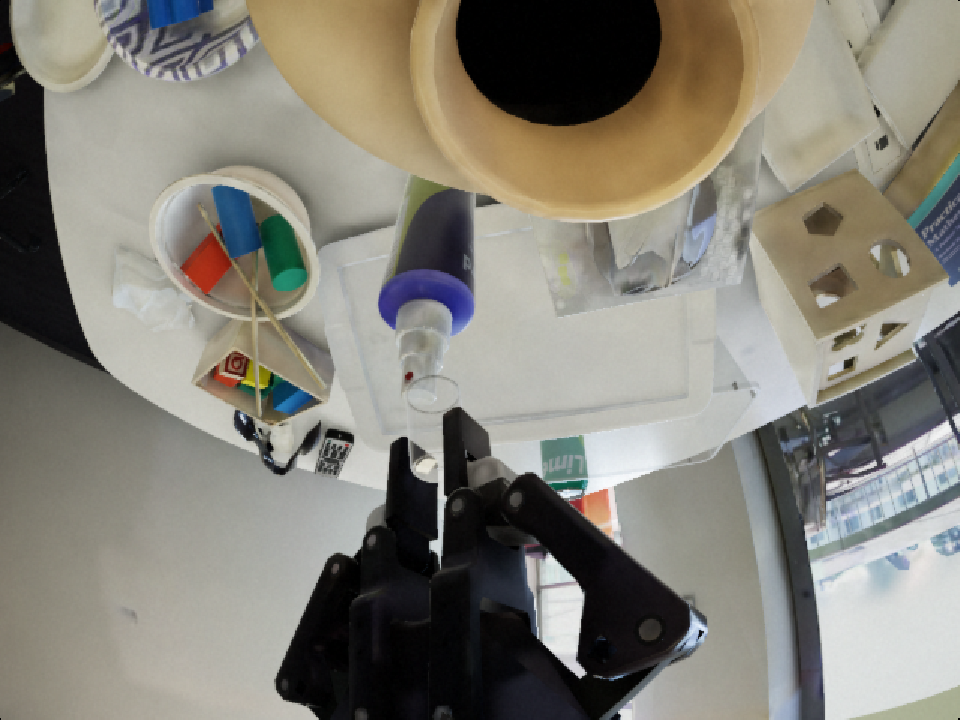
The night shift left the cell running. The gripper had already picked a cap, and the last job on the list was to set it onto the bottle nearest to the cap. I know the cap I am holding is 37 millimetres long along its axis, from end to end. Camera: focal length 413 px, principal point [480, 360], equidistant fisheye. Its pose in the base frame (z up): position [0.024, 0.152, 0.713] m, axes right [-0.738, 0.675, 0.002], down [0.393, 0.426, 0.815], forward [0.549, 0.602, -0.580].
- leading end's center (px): [432, 394]
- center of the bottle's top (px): [417, 397]
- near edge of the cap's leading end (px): [434, 374]
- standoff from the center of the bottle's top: 4.5 mm
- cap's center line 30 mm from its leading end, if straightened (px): [428, 462]
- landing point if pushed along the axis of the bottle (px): [433, 385]
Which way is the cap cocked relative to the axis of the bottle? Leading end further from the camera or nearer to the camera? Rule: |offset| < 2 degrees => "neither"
further
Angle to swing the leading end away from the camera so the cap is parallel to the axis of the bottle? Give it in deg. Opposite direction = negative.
-14
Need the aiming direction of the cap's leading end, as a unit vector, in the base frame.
[0.25, 0.06, -0.97]
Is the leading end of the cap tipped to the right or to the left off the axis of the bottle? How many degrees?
left, 6 degrees
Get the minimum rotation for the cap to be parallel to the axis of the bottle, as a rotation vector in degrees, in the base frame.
[-4, 14, 0]
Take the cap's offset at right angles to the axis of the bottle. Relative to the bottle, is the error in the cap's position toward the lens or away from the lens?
Toward the lens
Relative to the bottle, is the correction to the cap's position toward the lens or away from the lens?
Away from the lens
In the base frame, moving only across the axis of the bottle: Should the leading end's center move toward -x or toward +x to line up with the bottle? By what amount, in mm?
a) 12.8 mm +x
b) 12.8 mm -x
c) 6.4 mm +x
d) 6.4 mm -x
a
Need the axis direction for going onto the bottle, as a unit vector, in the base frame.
[0.00, 0.00, -1.00]
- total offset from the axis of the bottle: 13.0 mm
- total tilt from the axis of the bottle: 15 degrees
